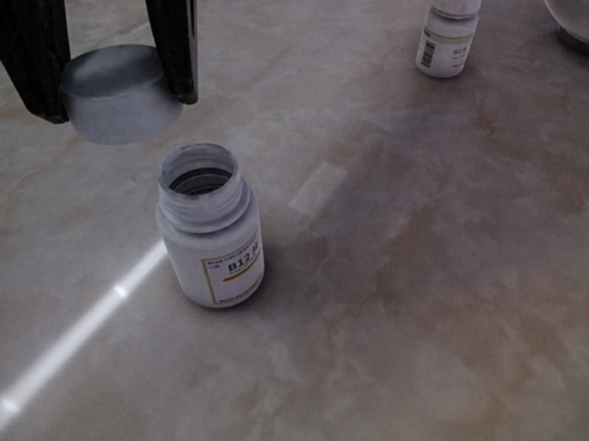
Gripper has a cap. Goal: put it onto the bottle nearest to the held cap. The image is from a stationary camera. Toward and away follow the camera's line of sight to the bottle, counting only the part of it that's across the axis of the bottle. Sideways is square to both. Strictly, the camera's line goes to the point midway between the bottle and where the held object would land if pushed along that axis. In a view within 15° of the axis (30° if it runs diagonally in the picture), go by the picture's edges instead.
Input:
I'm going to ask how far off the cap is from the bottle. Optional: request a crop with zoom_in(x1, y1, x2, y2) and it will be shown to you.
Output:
zoom_in(0, 0, 300, 300)
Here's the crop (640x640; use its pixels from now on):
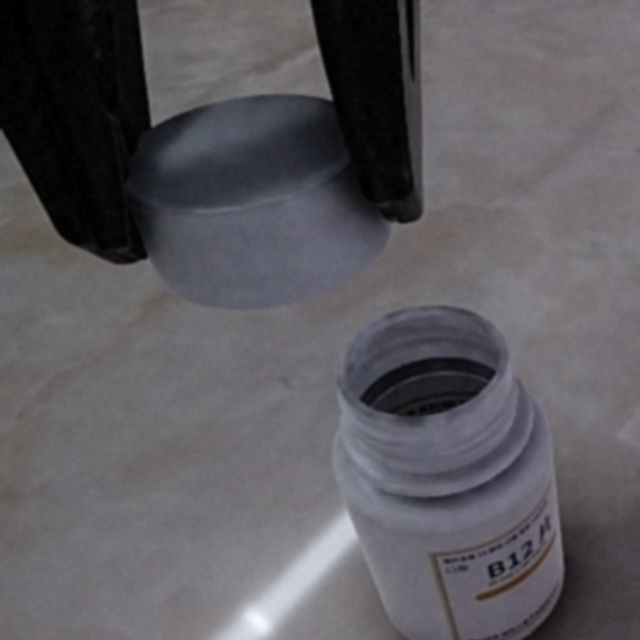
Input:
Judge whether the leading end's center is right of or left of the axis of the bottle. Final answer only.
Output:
Left
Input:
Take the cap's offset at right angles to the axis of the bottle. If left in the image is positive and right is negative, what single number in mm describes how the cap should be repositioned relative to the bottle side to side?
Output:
-14 mm
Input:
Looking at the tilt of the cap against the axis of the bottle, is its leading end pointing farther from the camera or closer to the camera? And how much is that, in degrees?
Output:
Closer, 4°
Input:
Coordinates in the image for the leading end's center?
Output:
[276, 242]
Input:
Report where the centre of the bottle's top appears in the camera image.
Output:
[422, 359]
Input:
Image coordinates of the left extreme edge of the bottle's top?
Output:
[335, 381]
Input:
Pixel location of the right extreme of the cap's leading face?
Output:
[391, 217]
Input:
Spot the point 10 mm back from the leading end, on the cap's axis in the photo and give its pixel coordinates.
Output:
[250, 168]
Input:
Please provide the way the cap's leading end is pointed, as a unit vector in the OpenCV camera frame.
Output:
[0.03, 0.69, 0.72]
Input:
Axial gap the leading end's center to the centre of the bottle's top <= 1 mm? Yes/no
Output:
No
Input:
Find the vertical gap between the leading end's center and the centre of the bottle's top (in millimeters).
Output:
21 mm
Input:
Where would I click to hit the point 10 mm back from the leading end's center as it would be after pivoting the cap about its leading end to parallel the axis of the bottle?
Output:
[251, 171]
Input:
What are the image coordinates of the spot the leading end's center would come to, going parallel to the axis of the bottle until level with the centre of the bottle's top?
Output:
[319, 363]
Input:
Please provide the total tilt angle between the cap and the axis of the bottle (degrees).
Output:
4°
